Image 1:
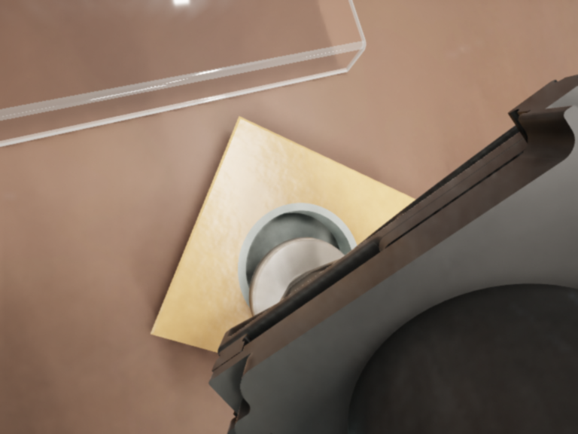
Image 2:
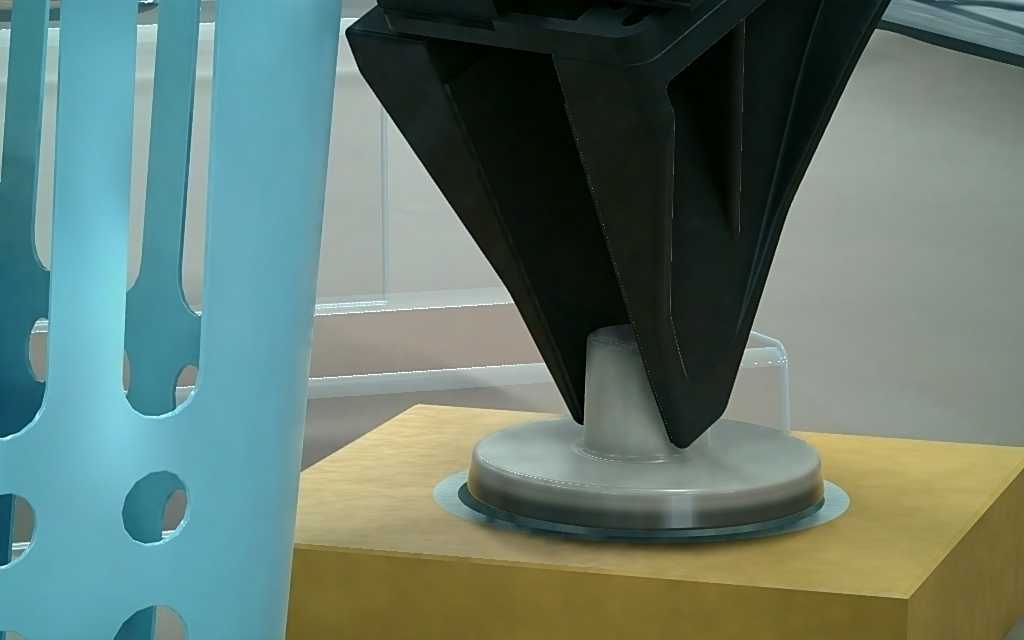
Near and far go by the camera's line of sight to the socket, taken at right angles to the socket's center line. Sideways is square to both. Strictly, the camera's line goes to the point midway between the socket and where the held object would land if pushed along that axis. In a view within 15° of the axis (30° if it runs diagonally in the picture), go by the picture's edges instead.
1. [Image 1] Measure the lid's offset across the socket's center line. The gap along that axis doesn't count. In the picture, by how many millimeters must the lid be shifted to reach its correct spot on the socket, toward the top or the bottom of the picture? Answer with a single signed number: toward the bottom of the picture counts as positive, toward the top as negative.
-13 mm
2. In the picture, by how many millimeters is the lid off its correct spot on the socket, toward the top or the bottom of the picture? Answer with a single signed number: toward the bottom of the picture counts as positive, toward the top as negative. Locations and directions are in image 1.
+13 mm
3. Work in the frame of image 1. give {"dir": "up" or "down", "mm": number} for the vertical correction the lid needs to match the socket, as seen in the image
{"dir": "up", "mm": 13}
